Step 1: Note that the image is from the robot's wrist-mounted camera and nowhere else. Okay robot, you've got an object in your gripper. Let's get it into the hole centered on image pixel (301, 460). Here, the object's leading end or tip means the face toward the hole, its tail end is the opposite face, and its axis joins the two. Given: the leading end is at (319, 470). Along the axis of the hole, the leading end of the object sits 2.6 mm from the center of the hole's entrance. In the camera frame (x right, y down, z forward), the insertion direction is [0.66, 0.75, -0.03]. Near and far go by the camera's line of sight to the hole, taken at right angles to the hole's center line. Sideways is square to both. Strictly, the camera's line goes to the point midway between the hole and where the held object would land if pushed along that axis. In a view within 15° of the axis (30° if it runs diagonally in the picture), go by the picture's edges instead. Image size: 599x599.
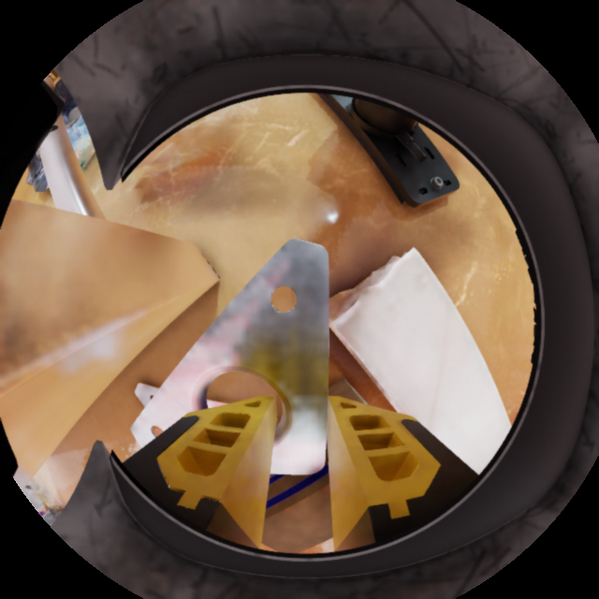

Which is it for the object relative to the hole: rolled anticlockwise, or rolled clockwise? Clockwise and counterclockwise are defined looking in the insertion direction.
Clockwise
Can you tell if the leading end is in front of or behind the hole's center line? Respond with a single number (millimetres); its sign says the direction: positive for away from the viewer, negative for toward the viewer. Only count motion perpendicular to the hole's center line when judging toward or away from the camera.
-25
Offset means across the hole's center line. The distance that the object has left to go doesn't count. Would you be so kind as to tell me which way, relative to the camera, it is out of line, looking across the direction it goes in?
Toward the camera
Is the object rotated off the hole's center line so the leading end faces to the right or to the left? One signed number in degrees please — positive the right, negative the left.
5.7
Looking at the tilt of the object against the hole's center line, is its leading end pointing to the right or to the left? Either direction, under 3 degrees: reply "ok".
Right
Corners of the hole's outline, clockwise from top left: (267, 479), (338, 430), (341, 436), (266, 485)
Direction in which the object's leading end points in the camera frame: [0.72, 0.70, 0.04]
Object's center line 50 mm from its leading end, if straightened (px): (243, 401)
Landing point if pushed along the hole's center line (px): (322, 472)
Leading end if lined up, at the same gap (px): (298, 458)
